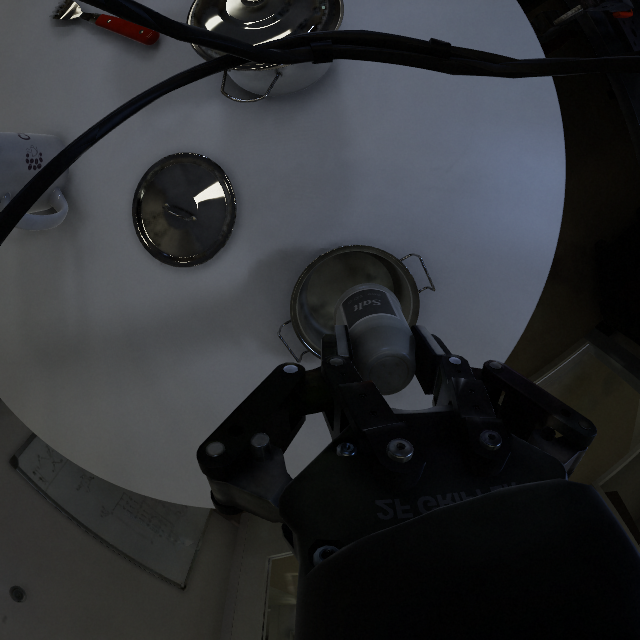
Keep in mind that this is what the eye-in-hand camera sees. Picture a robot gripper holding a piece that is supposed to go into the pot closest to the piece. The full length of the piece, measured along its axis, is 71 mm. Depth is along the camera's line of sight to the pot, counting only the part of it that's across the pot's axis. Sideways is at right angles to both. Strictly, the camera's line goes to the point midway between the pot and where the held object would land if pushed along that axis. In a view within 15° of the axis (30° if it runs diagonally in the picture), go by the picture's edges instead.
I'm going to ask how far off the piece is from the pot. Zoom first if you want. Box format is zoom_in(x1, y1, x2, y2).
zoom_in(230, 140, 500, 410)
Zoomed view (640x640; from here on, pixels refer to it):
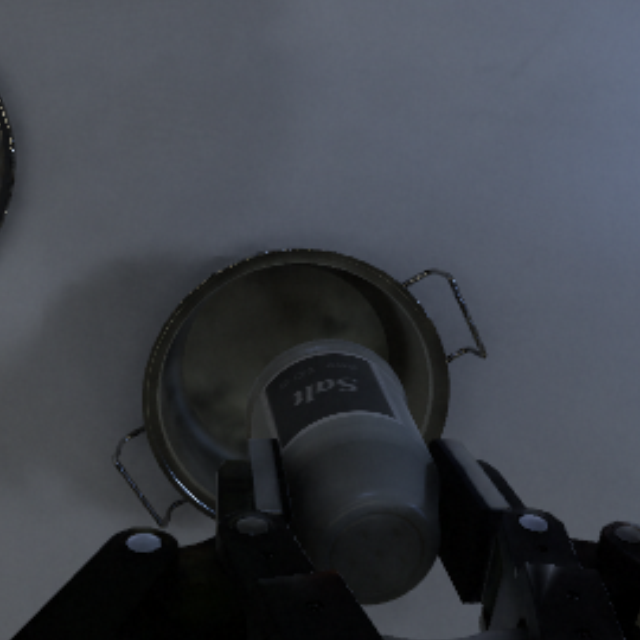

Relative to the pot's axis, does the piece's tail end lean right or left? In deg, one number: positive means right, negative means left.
0

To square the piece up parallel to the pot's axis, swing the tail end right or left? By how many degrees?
0°

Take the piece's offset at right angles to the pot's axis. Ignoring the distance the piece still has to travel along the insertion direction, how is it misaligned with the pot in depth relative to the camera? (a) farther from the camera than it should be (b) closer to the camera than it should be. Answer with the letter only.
b

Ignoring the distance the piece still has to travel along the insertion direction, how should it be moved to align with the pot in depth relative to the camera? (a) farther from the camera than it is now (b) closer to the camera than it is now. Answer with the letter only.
a

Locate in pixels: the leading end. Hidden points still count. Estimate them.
x=325, y=416

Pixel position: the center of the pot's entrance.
x=299, y=405

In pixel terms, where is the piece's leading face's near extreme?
x=299, y=342

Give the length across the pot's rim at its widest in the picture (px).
295 px

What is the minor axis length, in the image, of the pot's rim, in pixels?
274 px

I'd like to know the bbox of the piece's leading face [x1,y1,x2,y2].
[244, 337, 403, 488]

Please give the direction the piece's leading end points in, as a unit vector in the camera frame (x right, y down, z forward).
[0.00, -0.39, 0.92]

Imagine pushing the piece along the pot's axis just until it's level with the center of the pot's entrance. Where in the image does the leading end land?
x=312, y=383

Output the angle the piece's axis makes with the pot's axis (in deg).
0°
